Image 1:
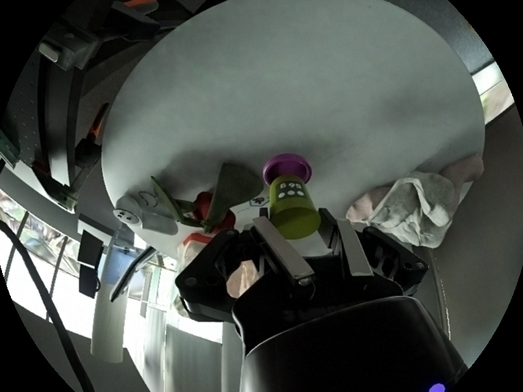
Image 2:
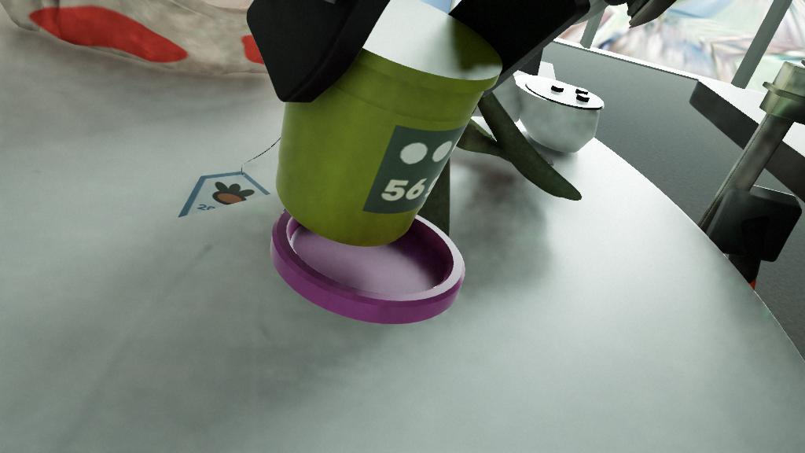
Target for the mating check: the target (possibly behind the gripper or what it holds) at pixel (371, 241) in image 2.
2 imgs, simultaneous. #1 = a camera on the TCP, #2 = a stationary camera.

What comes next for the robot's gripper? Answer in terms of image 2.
Swing the gripped piece's rear end 6° left and 7° farther from the camera, pivoting on its leading end. Move the gripped piece 0.95 cm right and 0.88 cm closer to the camera. Then push it straight in.
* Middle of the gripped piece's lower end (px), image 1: [287, 187]
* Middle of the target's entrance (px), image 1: [287, 176]
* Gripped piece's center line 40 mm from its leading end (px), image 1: [291, 217]
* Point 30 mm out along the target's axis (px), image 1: [290, 199]
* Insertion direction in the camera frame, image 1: [0.01, -0.80, 0.60]
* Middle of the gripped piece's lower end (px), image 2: [344, 201]
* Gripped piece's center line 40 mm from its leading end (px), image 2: [395, 63]
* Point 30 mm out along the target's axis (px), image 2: [400, 134]
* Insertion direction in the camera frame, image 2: [-0.24, 0.85, 0.47]
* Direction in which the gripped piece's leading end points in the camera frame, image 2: [-0.34, 0.76, 0.56]
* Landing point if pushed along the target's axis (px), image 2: [340, 217]
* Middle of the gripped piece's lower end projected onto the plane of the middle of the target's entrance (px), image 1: [287, 184]
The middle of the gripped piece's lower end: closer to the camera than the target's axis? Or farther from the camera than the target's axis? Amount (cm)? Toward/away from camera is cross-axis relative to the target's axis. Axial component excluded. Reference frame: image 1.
Farther, 1.28 cm
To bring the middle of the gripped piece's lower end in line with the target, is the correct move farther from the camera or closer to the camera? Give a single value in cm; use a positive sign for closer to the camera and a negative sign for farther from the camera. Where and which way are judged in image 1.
1.28
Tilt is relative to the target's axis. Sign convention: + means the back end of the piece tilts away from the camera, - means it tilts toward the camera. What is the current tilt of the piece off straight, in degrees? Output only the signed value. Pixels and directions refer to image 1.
-9
